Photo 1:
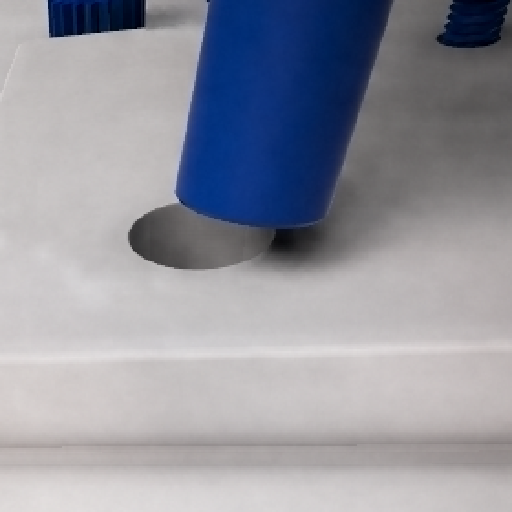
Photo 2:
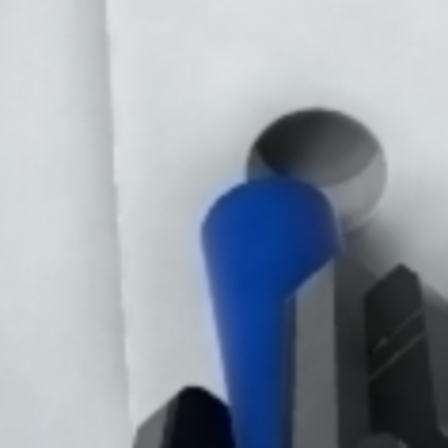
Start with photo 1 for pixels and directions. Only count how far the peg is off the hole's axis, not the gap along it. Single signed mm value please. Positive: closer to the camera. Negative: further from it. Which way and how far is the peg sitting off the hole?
5

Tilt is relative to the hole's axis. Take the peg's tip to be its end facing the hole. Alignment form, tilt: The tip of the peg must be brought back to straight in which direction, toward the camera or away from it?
The tip must be brought back 10.8° away from the camera.

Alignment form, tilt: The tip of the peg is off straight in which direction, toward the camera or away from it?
The tip is off straight by 10.8° toward the camera.

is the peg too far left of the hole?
no

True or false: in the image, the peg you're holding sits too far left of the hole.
False

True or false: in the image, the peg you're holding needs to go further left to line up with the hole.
True

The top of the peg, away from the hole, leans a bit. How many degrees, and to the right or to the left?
8.2° to the right
